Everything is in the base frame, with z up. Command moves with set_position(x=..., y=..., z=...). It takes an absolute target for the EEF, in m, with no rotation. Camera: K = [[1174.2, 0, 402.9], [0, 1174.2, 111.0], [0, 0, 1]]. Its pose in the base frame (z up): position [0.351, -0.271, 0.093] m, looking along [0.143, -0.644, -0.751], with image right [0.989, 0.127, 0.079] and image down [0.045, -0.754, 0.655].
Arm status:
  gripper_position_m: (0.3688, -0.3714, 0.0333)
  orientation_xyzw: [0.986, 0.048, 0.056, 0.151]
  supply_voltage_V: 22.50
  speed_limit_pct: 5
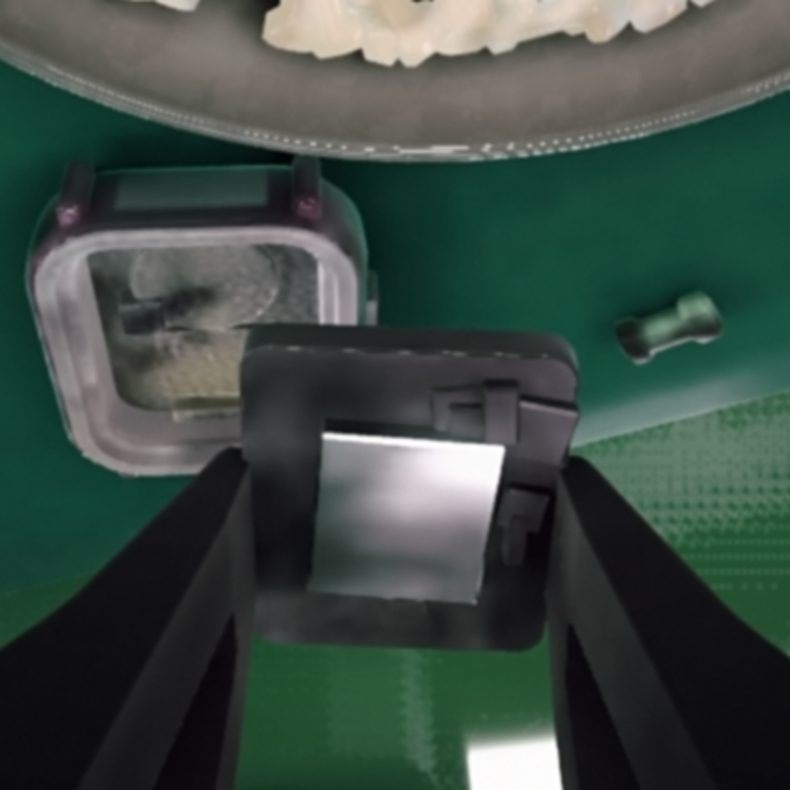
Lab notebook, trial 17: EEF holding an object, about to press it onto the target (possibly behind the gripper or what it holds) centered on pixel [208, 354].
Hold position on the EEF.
set_position(x=0.3688, y=-0.3714, z=0.0333)

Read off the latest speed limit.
5%
